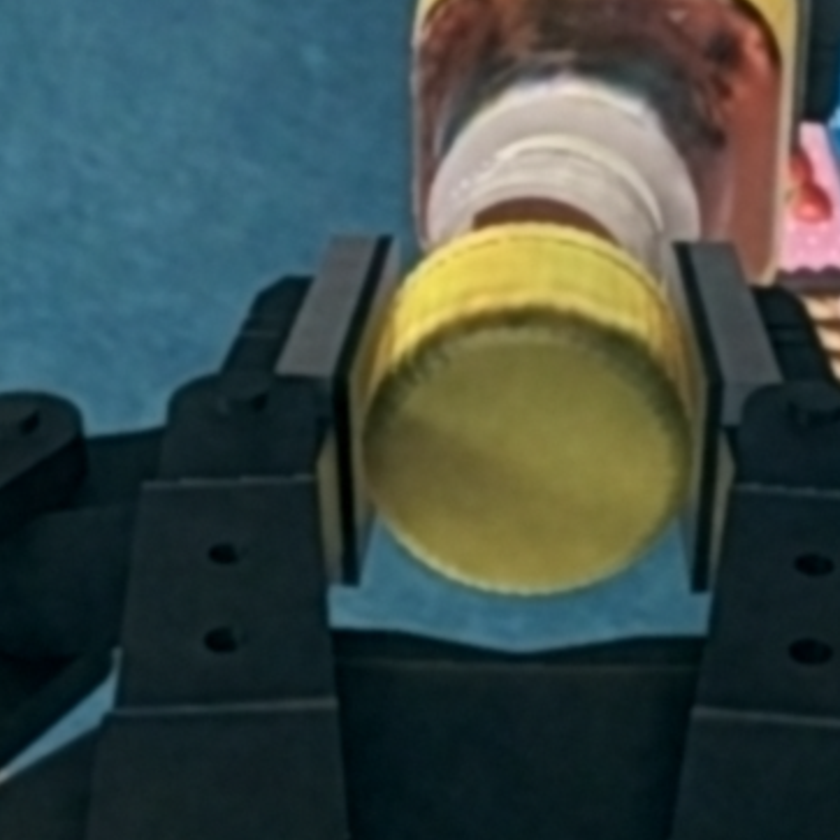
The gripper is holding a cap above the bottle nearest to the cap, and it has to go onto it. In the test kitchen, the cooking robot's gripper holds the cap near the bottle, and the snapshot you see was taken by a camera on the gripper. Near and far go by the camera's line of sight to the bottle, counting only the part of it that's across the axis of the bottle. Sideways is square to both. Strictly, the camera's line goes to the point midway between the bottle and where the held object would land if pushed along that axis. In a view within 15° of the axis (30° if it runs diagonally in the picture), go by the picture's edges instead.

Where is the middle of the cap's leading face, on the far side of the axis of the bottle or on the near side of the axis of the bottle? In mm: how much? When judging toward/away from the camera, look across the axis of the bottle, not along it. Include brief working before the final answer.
Leading end at (530, 356), bottle at (536, 288)
Gap along the axis ≈ 12.8 mm
Pushed straight on, it lands at (549, 308)
Its miss has a component of 13.3 px to the far side
Scale that way ≈ 8.23 px/mm
Offset = 13.3 / 8.23 = 1.6 mm
So: Far side, 1.6 mm

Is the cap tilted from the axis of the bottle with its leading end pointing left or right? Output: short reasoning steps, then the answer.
Leading end at (530, 356)
20 mm back along its center line: (527, 463)
If it were straight, that would be at (494, 447)
The difference has a component of 36.6 px right
At about 11.03 px/mm, that's 36.6 / 11.03 = 3.3 mm
Its back end leans asin(3.3 / 20) = 9° that way, so its leading end points left
So: Left

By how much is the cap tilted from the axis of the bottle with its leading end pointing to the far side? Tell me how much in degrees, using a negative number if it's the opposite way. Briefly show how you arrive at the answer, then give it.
Leading end at (530, 356)
20 mm back along its center line: (527, 463)
If it were straight, that would be at (494, 447)
The difference has a component of 3.4 px to the far side
At about 9.46 px/mm, that's 3.4 / 9.46 = 0.4 mm
Its back end leans asin(0.4 / 20) = 1° that way, so its leading end points to the near side
So: -1

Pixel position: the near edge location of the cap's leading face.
(584, 228)

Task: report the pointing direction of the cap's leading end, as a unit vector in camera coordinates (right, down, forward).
[0.01, -0.34, 0.94]
